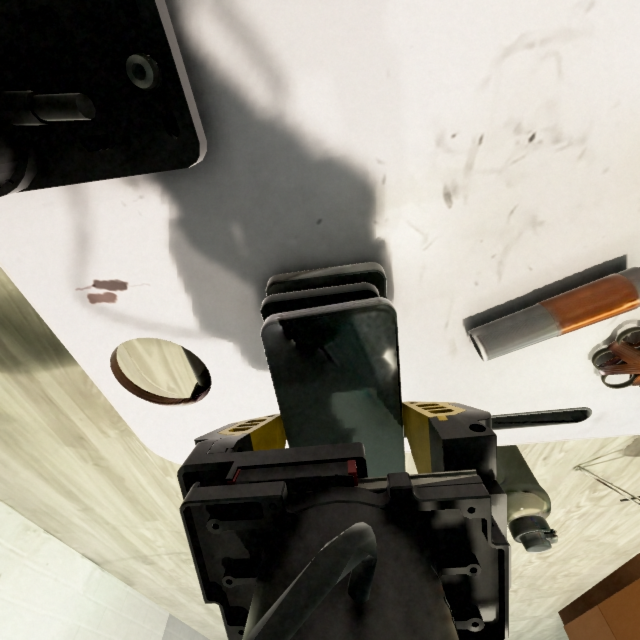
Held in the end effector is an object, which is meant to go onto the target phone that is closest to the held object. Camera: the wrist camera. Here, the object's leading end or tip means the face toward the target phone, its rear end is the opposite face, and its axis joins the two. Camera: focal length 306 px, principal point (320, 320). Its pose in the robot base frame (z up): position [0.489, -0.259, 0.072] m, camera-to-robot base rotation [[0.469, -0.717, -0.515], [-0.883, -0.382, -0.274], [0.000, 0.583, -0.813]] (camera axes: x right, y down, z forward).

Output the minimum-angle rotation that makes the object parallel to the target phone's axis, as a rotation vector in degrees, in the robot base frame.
[6, -11, 0]

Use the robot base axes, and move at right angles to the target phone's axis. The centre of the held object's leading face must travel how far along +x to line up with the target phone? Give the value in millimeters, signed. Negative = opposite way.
-6.2

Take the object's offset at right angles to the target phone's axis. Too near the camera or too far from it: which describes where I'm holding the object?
Too near the camera.

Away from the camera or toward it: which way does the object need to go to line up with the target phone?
away

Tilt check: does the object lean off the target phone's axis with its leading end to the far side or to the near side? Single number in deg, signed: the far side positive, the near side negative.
+12

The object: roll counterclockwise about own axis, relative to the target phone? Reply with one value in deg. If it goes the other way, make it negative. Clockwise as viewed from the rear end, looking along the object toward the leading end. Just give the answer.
-1

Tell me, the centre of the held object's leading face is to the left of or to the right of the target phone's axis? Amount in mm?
3.5 mm right

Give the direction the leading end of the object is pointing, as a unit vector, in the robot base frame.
[-0.18, -0.11, -0.98]

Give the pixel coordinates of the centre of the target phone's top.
(335, 387)

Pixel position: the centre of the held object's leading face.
(342, 413)

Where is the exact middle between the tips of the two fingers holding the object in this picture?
(342, 416)

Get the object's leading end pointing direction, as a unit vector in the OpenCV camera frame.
[0.01, -0.40, 0.92]

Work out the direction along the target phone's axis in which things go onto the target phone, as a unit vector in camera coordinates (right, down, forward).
[0.00, -0.58, 0.81]

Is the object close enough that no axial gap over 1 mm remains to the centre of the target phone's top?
No

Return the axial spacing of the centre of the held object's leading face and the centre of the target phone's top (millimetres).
27.0

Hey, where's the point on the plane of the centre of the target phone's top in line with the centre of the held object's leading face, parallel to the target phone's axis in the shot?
(339, 382)

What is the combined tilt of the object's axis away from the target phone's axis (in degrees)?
12
